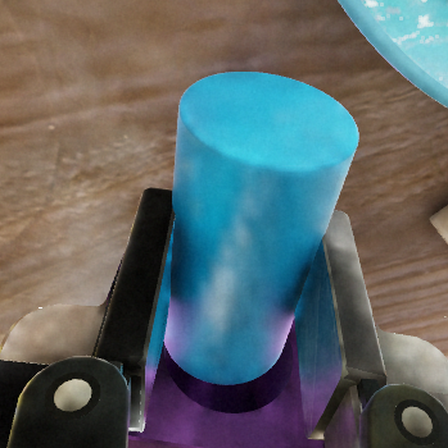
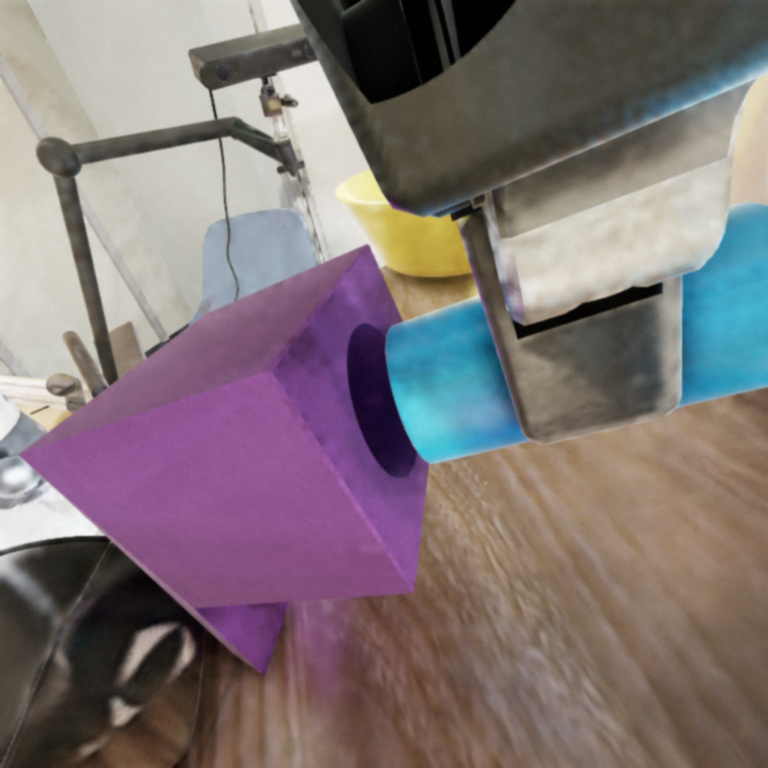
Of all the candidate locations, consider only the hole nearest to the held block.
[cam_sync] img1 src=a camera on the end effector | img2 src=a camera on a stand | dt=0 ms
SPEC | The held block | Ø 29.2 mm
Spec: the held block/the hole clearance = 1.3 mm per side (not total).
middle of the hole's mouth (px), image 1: (230, 348)
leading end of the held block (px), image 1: (224, 329)
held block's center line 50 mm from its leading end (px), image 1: (260, 161)
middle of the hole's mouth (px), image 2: (387, 398)
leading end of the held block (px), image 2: (413, 394)
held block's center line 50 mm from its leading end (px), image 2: (691, 313)
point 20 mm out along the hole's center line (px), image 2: (485, 372)
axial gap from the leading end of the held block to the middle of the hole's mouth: 4.5 mm
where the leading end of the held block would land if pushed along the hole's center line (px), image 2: (393, 399)
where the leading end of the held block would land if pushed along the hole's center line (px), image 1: (221, 339)

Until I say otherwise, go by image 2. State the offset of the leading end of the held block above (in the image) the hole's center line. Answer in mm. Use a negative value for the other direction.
-0.4

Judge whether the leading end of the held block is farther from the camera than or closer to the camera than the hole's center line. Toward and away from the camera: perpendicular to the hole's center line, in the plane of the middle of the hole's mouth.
farther

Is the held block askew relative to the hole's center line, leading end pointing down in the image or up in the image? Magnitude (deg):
down, 1°

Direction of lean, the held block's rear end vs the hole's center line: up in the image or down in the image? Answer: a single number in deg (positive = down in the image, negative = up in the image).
-1

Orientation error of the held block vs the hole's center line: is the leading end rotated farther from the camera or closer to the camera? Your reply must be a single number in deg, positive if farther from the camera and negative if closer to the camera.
-4

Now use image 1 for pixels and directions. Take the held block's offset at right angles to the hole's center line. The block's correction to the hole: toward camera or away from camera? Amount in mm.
Toward camera, 1.5 mm.
